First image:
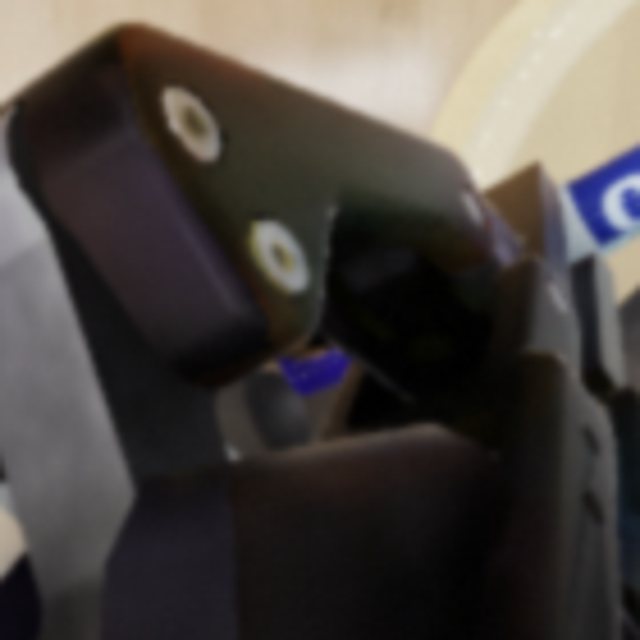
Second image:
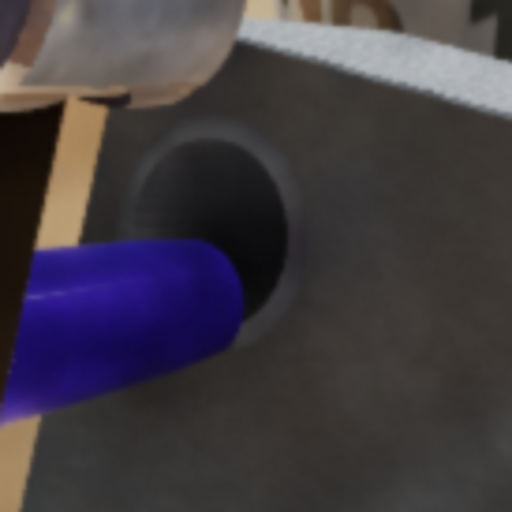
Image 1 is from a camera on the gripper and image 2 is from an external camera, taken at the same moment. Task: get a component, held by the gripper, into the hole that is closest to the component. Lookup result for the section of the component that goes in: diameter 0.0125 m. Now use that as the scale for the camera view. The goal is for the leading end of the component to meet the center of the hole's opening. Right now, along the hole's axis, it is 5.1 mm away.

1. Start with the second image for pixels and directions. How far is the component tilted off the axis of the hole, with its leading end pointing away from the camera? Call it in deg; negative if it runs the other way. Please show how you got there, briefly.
If it were straight, the component would be seen about 38° from end-on
It's seen about 40° from end-on
Its tail end leans 40 - 38 = 2° further from the camera, so its leading end points nearer to the camera
=> -2

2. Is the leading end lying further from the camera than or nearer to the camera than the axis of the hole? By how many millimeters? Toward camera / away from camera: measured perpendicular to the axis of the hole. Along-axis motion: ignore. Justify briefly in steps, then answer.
The second image: leading end at [196, 298], hole at [207, 234]
The first image: leading end at [296, 371], hole at [282, 413]
Let g be the gap along the axis, d the offset away from the second image's camera, and s the offset downward in the second image
s ≈ 5.1 mm
In the second image it looks 1.1 mm out along the axis: 0.6 g + 0.8 d - 0.02 s = 1.1
In the first image it looks 5.1 mm out along the axis: 0.85 g + 0.41 d + 0.33 s = 5.1
Solving: g = 5.2 mm, d = -2.4 mm
=> Nearer, 2.4 mm

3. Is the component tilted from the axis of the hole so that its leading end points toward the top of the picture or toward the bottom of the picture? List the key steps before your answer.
Leading end at [196, 298]
10 mm back along its center line: [112, 315]
If it were straight, that would be at [114, 305]
The difference has a component of 9.8 px toward the bottom of the picture
At about 13.32 px/mm, that's 9.8 / 13.32 = 0.7 mm
Its tail end leans asin(0.7 / 10) = 4° that way, so its leading end points toward the top of the picture
=> Up
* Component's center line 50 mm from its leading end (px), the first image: [550, 233]
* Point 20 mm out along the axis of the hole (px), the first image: [377, 368]
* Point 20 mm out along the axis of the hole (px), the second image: [43, 241]
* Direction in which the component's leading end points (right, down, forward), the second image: [0.72, -0.08, 0.69]
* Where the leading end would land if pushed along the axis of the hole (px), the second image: [234, 295]
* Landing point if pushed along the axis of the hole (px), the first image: [273, 382]
